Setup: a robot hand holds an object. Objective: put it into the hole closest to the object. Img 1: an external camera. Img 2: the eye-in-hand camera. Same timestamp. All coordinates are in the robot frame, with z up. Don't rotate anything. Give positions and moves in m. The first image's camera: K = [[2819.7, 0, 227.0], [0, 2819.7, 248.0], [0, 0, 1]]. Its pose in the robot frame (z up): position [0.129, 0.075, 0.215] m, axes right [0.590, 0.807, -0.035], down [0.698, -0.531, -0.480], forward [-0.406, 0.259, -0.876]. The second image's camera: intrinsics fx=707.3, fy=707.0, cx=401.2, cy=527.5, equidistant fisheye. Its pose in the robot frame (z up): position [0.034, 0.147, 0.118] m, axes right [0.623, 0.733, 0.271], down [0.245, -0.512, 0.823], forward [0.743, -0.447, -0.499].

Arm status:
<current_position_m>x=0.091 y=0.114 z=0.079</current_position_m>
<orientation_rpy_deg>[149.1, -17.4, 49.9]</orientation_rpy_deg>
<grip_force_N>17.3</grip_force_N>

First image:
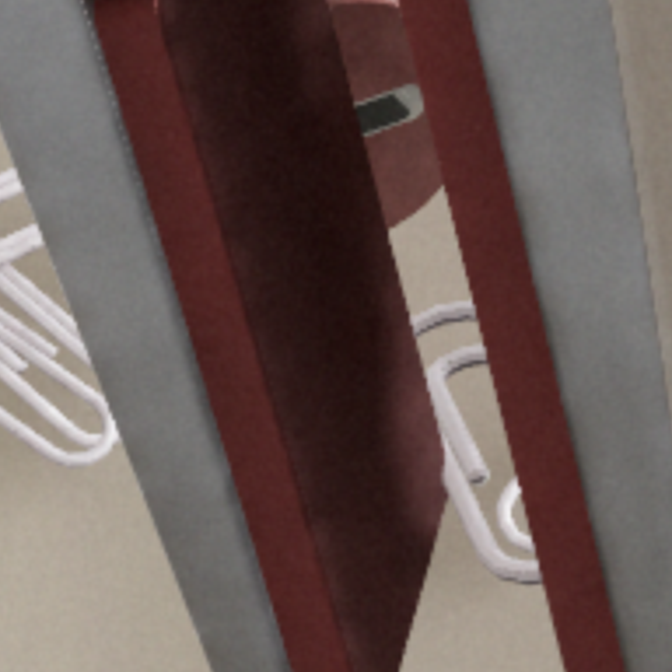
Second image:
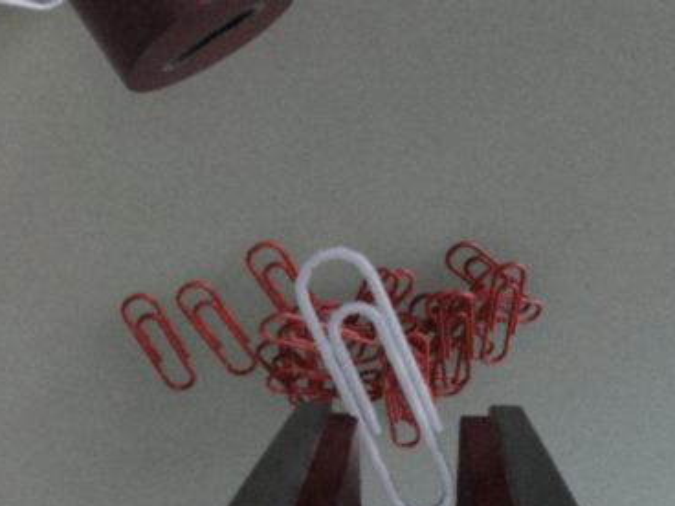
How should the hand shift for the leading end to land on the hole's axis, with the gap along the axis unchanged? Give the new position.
x=0.090 y=0.117 z=0.081

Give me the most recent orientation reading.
[149.1, -17.4, 49.9]
